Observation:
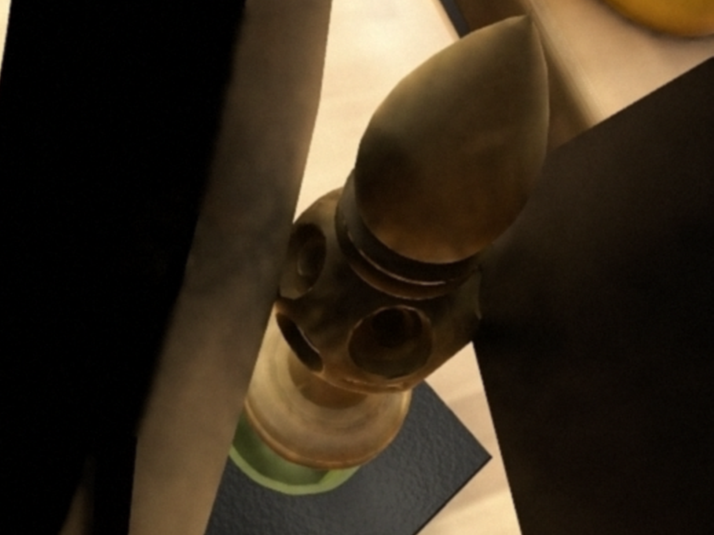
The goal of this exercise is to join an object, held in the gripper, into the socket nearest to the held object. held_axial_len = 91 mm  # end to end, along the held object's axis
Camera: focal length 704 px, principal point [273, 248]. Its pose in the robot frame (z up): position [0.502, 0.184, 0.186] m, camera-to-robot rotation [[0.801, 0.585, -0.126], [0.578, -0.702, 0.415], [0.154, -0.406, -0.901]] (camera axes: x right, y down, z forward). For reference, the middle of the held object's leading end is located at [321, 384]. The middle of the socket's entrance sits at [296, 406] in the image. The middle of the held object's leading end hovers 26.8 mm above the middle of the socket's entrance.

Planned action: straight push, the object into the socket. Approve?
No. Tilt the object's top 4 deg right, pivoting on its bottom. Move the object 2 mm up in the image. Then push it straight in.
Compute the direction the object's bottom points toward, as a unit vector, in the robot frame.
[0.07, 0.02, -1.00]
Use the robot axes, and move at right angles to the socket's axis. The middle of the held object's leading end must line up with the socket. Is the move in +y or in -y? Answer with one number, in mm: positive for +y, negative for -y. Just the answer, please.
1
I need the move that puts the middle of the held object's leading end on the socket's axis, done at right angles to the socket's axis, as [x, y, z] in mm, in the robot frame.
[-0.5, 1.5, 0.0]
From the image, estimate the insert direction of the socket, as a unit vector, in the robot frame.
[0.00, 0.00, -1.00]
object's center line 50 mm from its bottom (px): [383, 273]
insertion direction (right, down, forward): [-0.15, 0.41, 0.90]
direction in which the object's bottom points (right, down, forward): [-0.08, 0.43, 0.90]
